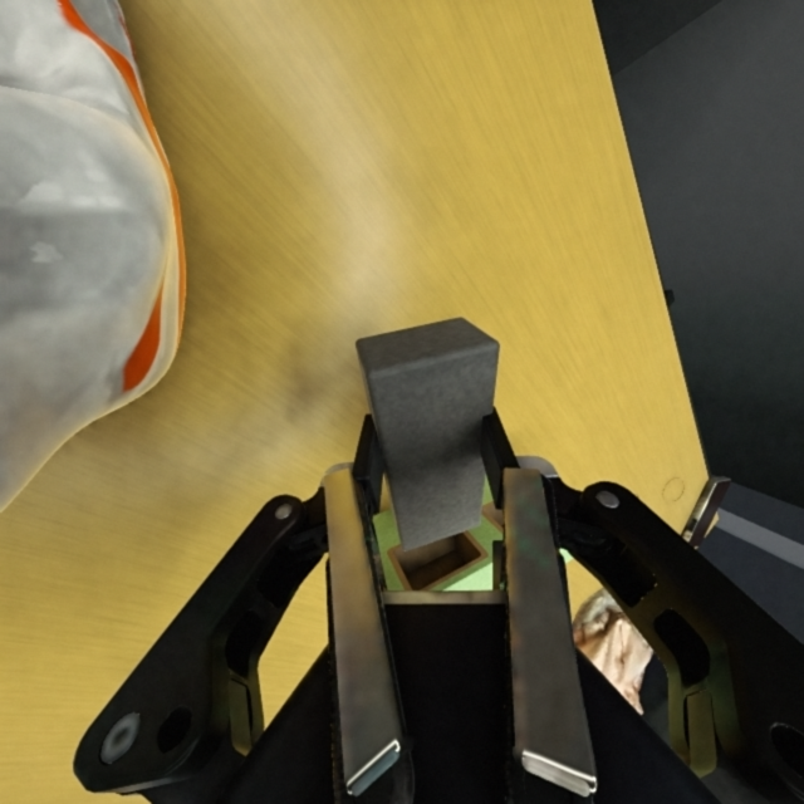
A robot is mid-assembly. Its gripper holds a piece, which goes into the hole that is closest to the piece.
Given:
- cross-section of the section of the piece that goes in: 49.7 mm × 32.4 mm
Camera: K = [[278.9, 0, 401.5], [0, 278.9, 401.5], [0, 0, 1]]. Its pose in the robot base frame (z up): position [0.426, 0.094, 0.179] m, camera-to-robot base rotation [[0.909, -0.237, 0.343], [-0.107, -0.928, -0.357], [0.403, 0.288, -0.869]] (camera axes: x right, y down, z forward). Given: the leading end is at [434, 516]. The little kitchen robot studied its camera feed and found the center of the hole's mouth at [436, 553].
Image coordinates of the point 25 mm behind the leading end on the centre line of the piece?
[432, 492]
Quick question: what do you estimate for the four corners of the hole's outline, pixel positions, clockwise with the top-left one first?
[392, 550], [453, 522], [483, 555], [413, 593]
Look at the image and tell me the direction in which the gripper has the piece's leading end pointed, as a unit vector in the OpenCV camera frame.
[0.11, 0.80, 0.58]
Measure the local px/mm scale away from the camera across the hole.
1.3
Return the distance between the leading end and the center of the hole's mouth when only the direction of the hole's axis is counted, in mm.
28.6
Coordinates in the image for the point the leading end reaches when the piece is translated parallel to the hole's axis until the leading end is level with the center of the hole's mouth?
[436, 549]
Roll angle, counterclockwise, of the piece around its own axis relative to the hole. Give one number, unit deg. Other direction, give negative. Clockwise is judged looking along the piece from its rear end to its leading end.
-11
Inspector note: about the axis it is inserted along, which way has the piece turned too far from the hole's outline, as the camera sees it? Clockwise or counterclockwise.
clockwise
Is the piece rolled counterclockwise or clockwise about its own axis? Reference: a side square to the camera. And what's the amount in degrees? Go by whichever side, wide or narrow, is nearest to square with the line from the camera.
16° counterclockwise
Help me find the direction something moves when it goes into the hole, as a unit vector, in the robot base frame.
[0.00, -1.00, 0.00]
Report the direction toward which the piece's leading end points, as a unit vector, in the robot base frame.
[0.11, -0.97, -0.23]
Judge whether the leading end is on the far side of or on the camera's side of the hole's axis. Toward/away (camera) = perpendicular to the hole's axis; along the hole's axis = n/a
Far side
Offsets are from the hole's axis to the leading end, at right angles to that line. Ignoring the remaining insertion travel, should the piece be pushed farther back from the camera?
No.
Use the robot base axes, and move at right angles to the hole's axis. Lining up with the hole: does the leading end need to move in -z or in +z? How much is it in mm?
2.2 mm +z
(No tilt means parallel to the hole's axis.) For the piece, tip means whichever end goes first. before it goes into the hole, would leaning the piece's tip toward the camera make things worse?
no
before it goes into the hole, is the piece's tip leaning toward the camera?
no
